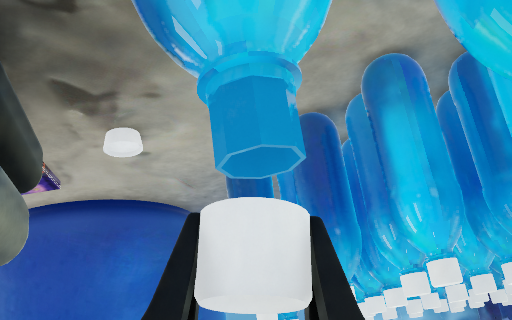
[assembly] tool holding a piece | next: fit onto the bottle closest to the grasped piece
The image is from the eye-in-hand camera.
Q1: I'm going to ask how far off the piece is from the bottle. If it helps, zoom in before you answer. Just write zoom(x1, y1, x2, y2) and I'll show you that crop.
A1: zoom(90, 40, 370, 320)
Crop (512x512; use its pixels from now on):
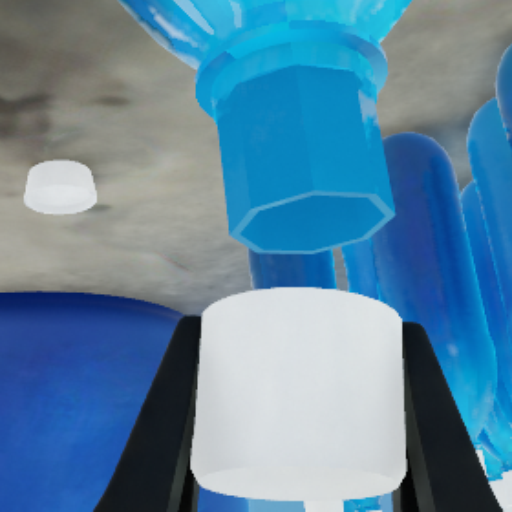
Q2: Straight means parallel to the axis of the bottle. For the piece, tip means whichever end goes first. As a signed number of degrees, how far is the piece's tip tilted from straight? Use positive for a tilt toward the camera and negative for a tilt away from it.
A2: -4°
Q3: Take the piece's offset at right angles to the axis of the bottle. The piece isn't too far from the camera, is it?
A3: Yes, it is.
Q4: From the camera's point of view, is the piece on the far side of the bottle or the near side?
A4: The far side
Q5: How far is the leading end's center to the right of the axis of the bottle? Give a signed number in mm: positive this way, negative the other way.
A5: -4
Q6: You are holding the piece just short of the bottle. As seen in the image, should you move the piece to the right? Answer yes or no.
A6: Yes
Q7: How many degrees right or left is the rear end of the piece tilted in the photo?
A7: 8° left.
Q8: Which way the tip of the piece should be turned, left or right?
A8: It should be turned to the left.
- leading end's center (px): (301, 324)
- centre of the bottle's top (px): (313, 225)
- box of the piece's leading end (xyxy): [200, 287, 401, 355]
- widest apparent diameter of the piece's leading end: 201 px
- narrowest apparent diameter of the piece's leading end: 68 px
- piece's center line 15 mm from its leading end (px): (299, 422)
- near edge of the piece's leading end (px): (295, 287)
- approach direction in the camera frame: [-0.13, -0.92, 0.38]
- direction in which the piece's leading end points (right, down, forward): [0.02, -0.90, 0.44]
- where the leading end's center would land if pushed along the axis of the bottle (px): (290, 243)
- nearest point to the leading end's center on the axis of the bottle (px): (325, 309)
